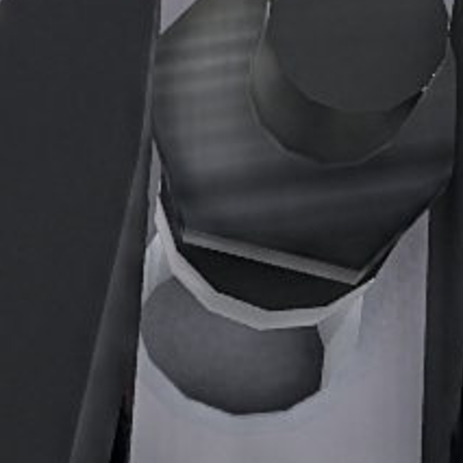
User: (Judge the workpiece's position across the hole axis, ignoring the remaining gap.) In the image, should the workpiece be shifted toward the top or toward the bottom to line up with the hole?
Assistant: Toward the bottom
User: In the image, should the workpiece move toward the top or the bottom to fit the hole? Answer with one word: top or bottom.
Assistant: bottom
